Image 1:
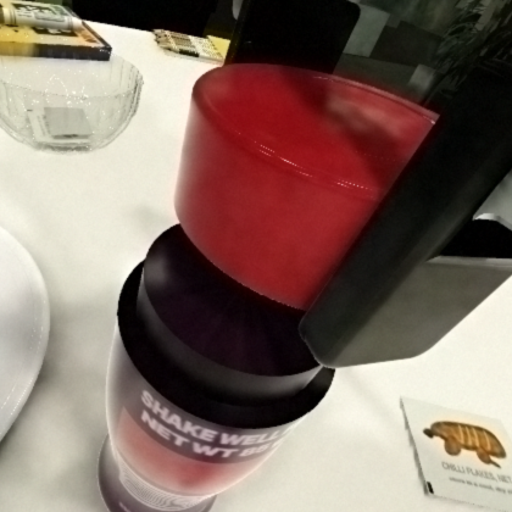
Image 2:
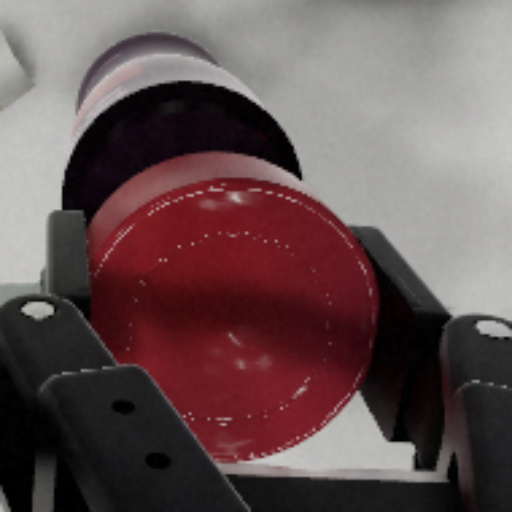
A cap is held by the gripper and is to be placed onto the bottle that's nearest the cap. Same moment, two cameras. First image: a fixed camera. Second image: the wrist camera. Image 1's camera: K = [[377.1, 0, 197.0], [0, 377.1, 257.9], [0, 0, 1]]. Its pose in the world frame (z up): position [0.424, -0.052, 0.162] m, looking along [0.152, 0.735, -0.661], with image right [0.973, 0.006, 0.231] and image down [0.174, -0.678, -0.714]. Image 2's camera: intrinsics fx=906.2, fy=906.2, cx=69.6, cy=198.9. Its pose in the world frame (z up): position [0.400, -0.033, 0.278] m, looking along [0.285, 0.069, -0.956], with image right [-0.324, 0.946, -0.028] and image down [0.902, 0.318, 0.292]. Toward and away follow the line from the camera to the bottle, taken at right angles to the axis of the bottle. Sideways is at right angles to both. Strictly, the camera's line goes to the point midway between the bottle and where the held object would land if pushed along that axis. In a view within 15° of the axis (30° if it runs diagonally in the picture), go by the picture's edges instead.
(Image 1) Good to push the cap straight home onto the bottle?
Not yet. Tilt the cap's tail end 3° right, pivoting on its leading end. Move the cap 0.0039 m left and 0.0078 m toward the camera. Then push it straight on.
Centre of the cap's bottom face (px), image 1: x=301, y=217
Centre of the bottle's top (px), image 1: x=246, y=281
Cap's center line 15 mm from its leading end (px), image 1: x=334, y=144
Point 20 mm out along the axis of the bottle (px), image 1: x=284, y=201
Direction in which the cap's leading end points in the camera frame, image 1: [-0.18, 0.73, 0.66]
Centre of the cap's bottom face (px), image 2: x=209, y=285
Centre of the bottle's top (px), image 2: x=187, y=218
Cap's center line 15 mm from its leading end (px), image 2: x=223, y=317
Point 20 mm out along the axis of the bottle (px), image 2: x=198, y=254
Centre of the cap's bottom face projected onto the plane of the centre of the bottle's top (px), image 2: x=200, y=258
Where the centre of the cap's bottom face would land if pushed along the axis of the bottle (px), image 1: x=274, y=268
